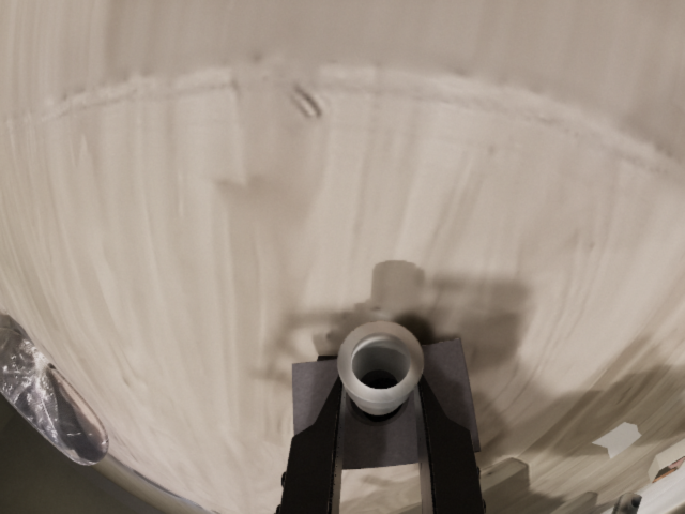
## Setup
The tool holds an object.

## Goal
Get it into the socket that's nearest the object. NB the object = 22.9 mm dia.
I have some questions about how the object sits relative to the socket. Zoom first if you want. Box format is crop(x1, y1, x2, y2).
crop(290, 310, 450, 470)
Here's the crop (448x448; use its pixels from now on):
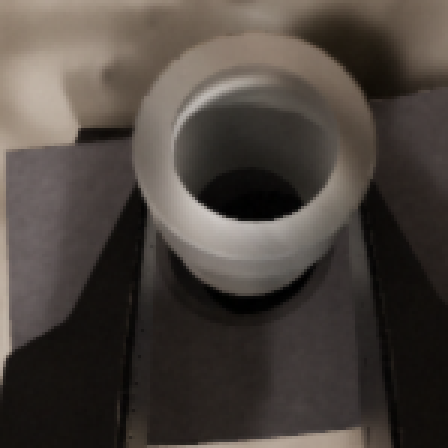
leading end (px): (248, 222)
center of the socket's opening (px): (243, 238)
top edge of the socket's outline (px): (241, 163)
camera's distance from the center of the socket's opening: 14.1 cm
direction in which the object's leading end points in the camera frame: [0.09, 0.56, 0.82]
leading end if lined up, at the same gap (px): (227, 224)
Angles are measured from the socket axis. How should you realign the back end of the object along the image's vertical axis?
Tilt it down
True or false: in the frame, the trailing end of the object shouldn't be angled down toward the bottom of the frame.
False
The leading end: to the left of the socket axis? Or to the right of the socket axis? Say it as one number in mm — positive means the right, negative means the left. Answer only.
+2.8
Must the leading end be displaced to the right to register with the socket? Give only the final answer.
no
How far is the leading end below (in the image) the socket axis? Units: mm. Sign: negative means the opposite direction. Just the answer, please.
-0.1
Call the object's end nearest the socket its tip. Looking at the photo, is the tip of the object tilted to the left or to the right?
To the left.
